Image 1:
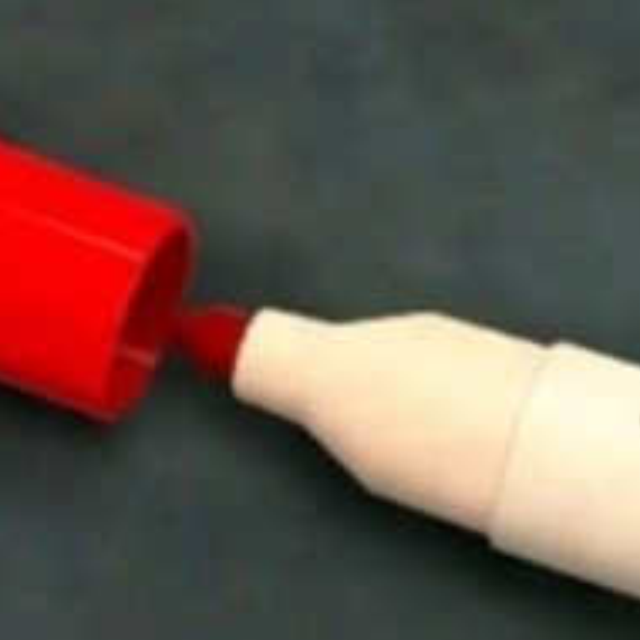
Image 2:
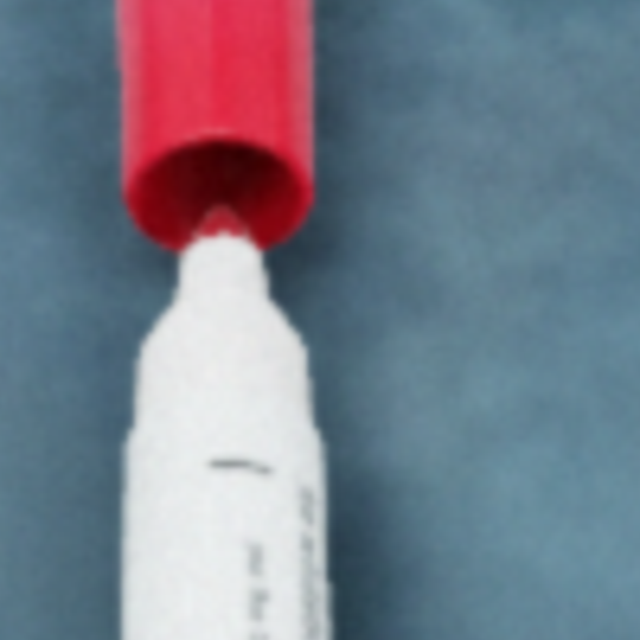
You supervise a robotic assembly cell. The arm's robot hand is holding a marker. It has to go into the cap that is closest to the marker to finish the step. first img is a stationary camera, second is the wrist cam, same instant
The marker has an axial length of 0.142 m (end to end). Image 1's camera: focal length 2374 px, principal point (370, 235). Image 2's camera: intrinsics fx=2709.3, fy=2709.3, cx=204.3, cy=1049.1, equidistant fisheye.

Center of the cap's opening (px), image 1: (149, 319)
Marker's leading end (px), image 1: (173, 326)
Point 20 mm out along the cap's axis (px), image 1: (416, 420)
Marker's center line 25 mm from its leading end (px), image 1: (511, 439)
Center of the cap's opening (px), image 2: (219, 198)
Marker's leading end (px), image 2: (221, 213)
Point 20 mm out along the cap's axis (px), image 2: (224, 386)
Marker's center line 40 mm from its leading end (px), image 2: (225, 594)
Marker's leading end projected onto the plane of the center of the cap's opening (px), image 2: (220, 197)
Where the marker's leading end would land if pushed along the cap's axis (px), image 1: (150, 317)
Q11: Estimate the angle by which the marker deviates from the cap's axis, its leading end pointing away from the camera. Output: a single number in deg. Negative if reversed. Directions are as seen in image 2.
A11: +4
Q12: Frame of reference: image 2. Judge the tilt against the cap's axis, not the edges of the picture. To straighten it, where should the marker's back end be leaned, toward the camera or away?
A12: It should be leaned away from the camera.
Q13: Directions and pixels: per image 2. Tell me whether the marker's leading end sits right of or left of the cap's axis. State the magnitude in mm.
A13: Right, 0.1 mm
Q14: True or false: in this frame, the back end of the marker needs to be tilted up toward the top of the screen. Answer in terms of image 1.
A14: False
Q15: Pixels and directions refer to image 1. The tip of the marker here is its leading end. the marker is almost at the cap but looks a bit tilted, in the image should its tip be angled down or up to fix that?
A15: its tip should be angled up.
